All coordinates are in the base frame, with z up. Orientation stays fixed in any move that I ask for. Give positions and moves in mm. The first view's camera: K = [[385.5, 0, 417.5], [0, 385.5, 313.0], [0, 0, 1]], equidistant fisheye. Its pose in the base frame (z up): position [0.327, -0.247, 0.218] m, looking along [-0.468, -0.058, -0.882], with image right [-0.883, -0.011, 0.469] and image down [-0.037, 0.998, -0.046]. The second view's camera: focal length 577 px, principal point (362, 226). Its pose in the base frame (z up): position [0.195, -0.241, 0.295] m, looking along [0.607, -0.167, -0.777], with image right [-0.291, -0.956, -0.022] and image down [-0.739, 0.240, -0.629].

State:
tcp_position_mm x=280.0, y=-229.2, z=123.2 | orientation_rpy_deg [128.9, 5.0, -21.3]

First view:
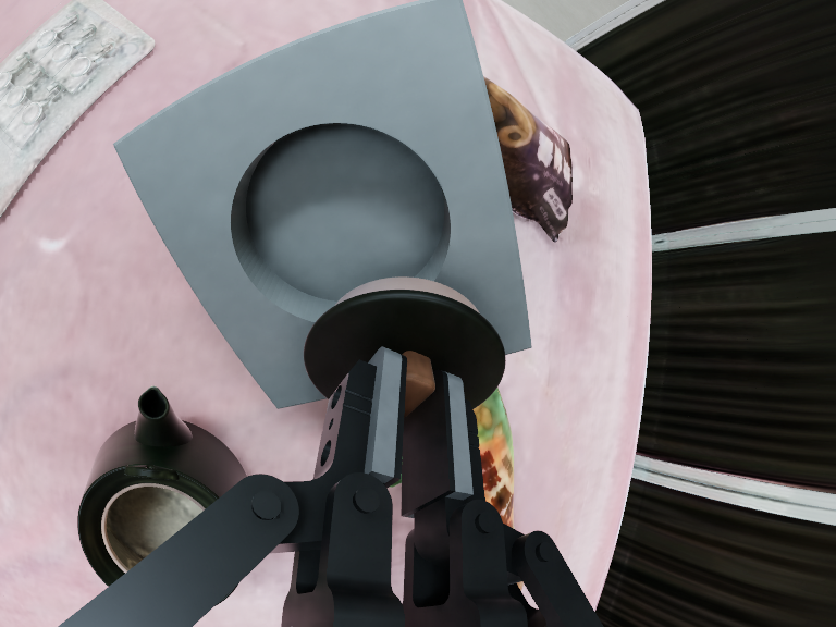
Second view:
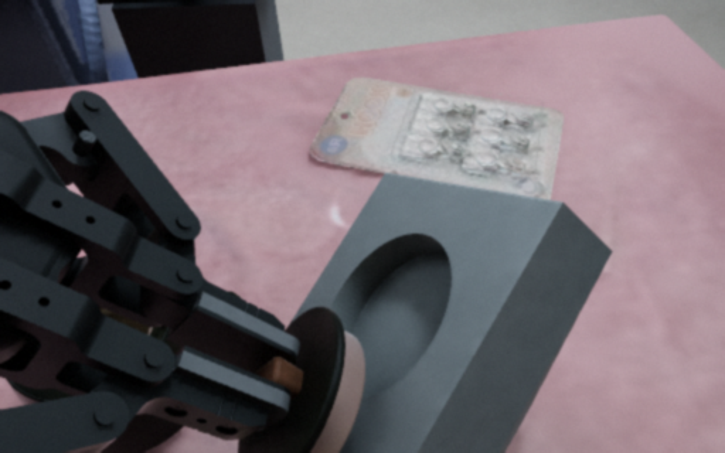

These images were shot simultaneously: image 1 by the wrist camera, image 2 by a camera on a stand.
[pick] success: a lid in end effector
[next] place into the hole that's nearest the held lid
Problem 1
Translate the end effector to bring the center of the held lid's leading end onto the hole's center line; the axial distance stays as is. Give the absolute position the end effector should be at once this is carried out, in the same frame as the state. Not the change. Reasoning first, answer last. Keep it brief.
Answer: Now at x=280.0, y=-229.2, z=123.2
Move by x=27.3, y=-25.0, z=10.8
x: 280.0 + 27.3 = 307.3
y: -229.2 - 25.0 = -254.2
z: 123.2 + 10.8 = 134.0
Answer: x=307.3, y=-254.2, z=134.0
